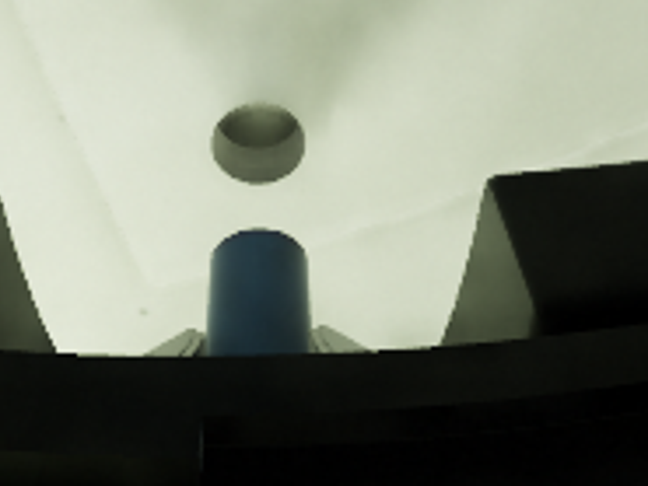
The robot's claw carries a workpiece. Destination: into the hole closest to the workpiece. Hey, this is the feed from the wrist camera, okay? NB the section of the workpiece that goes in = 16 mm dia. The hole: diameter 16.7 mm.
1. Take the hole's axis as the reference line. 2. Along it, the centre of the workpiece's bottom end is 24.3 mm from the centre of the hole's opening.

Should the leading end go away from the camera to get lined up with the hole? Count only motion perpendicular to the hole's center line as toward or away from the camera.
no

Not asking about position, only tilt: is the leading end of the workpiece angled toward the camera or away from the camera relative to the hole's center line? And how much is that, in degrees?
toward, 7 degrees

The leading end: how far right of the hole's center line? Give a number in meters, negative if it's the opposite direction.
-0.0001
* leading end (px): (258, 263)
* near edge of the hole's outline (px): (258, 103)
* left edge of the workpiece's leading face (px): (209, 263)
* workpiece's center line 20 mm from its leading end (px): (258, 347)
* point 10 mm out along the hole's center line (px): (258, 171)
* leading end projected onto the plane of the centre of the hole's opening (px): (258, 189)
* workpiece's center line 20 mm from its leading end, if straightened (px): (259, 337)
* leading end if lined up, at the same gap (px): (259, 215)
